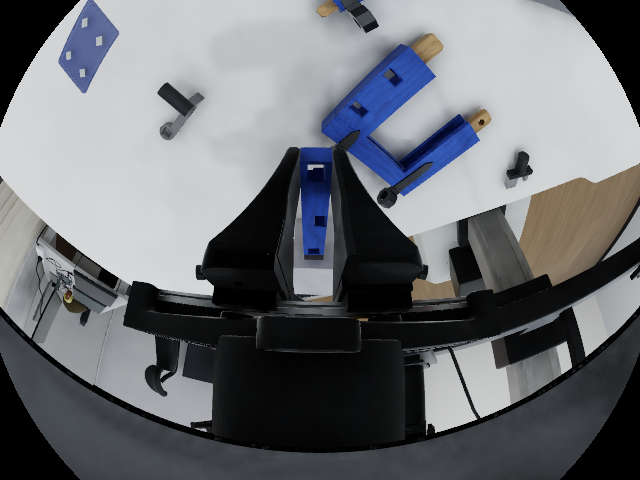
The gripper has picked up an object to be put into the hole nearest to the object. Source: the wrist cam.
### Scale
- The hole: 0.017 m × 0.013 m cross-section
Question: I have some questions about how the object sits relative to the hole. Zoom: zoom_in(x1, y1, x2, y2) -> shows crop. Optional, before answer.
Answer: zoom_in(270, 190, 370, 290)
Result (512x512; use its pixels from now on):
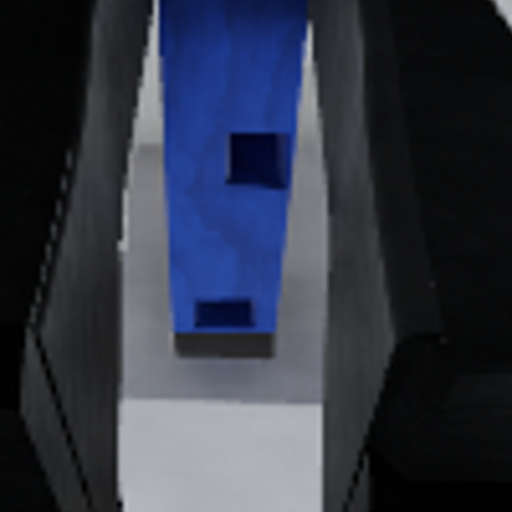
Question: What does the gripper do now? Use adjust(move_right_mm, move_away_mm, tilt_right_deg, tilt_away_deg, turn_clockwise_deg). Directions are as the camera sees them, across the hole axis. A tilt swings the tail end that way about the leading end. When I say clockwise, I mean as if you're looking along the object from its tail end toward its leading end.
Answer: adjust(0.0, 0.6, 0, 6, 3)
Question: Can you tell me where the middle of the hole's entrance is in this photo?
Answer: [222, 324]
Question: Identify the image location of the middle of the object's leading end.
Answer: [223, 300]
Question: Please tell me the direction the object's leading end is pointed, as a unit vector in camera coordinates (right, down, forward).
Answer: [-0.04, 0.53, 0.85]
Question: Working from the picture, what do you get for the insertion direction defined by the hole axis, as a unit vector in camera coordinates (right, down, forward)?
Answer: [-0.03, 0.62, 0.79]
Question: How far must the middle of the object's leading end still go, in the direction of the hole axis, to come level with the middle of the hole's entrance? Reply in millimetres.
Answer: 7.4 mm
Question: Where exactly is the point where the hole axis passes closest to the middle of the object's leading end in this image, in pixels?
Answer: [223, 297]
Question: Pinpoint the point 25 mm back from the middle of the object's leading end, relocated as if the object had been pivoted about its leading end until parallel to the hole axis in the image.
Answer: [225, 195]
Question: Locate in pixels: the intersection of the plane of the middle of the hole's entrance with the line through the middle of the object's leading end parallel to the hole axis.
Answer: [222, 327]
